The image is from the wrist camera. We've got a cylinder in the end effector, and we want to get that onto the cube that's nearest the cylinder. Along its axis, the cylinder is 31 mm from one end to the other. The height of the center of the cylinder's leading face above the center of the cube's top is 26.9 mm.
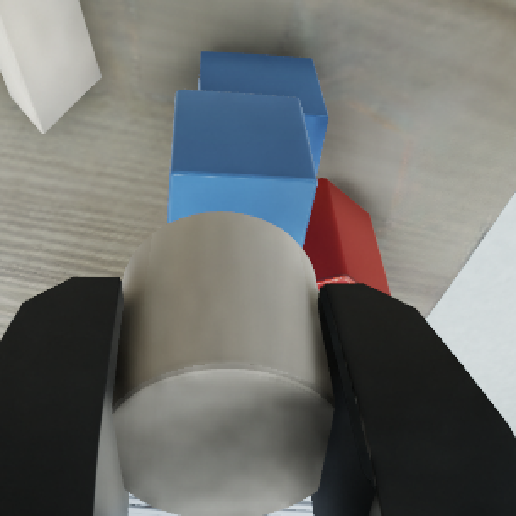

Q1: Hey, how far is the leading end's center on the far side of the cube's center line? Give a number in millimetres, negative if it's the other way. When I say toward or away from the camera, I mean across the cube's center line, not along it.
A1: -13
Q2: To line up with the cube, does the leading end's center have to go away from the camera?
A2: yes
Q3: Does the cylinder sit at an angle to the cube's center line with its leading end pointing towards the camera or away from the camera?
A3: away
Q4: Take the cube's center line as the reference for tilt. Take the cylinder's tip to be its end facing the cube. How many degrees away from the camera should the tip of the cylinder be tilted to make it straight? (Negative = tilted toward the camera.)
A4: -10.5°
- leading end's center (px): [219, 293]
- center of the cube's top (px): [237, 234]
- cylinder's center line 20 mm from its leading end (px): [222, 389]
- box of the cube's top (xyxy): [164, 171, 320, 287]
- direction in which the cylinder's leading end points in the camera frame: [-0.06, -0.57, 0.82]
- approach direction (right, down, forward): [-0.06, -0.71, 0.70]
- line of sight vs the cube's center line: 43.1 deg
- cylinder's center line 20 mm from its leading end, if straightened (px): [222, 407]
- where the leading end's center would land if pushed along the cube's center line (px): [216, 180]
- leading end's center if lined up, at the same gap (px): [243, 345]
